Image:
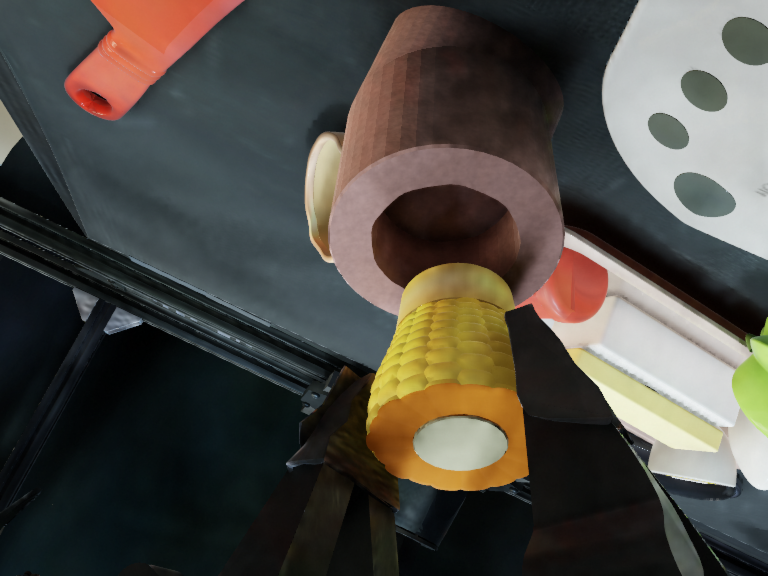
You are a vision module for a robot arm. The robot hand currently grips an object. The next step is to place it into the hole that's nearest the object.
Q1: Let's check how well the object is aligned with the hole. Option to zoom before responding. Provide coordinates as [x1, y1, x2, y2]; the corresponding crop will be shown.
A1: [260, 130, 660, 530]
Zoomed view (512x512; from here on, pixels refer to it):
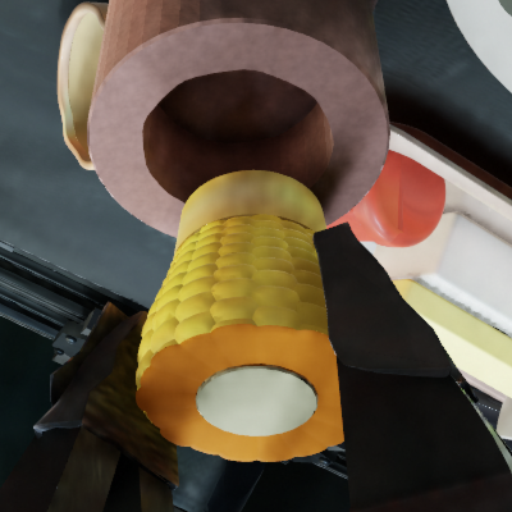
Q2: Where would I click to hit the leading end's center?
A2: (251,220)
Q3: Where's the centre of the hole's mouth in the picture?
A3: (236,147)
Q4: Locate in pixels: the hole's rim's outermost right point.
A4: (334,147)
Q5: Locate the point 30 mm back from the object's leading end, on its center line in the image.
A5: (255,352)
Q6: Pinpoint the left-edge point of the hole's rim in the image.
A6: (140,147)
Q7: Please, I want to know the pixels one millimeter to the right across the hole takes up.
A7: 5.8
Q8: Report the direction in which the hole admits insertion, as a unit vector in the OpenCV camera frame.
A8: [0.06, -0.70, 0.71]
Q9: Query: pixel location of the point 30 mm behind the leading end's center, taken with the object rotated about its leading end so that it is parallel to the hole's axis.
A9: (252,352)
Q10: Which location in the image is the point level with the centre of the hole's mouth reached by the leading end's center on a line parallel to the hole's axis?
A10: (251,215)
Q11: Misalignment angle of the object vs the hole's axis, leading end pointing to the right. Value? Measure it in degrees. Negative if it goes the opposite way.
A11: -1
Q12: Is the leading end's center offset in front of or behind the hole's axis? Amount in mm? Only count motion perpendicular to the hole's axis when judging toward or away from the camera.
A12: Behind, 16.6 mm
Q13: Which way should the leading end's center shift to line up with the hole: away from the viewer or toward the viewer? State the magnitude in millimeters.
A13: Toward, 16.6 mm
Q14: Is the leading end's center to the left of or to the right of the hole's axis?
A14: Right
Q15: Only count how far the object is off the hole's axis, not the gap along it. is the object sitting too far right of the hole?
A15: yes
